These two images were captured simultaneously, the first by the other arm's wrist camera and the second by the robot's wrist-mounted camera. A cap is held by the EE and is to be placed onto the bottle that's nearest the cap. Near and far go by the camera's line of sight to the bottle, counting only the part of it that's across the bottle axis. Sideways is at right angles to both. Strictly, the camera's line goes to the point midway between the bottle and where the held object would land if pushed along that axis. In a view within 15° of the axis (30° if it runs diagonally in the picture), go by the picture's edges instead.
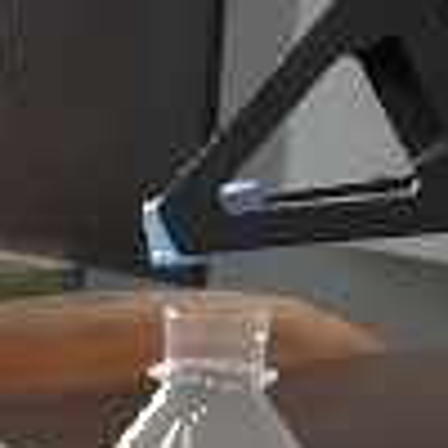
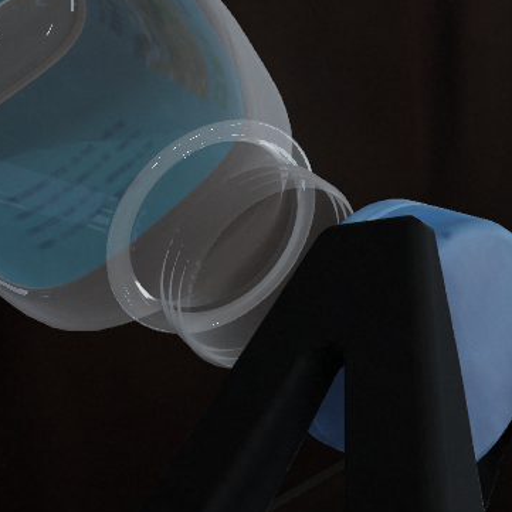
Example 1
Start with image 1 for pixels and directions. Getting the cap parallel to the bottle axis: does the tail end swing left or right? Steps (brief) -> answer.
Leading end at (212, 253)
10 mm back along its center line: (205, 215)
If it were straight, that would be at (214, 214)
The difference has a component of 8.9 px left
At about 3.98 px/mm, that's 8.9 / 3.98 = 2.2 mm
Its tail end leans asin(2.2 / 10) = 13° that way, so its leading end points right
=> right

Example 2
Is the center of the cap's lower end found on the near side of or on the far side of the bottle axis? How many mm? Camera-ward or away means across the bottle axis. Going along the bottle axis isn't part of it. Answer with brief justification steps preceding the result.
Image 1: leading end at (212, 253), bottle at (217, 310)
Image 2: leading end at (375, 319), bottle at (278, 275)
Let g be the gap along the axis, d the offset away from image 1's camera, and s the offset to the right in image 1
s ≈ -2.1 mm
In image 1 it looks 14.5 mm out along the axis: 0.99 g + 0.16 d = 14.5
In image 2 it looks 13.1 mm out along the axis: 0.68 g + 0.71 d + 0.17 s = 13.1
Solving: g = 13.7 mm, d = 5.8 mm
=> 5.8 mm to the far side

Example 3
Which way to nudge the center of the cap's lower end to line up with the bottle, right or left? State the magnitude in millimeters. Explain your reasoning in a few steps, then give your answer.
Leading end at (212, 253), bottle at (217, 310)
Gap along the axis ≈ 13.8 mm
Pushed straight on, it lands at (209, 306)
Its miss has a component of 8.4 px left
Scale that way ≈ 3.96 px/mm
Offset = 8.4 / 3.96 = 2.1 mm
=> 2.1 mm right
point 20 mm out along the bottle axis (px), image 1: (222, 232)
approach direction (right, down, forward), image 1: [-0.01, 0.96, 0.27]
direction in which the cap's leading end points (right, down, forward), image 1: [0.21, 0.96, 0.20]
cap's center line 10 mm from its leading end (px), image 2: (433, 339)
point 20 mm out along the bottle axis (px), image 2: (366, 348)
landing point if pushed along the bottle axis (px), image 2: (316, 272)
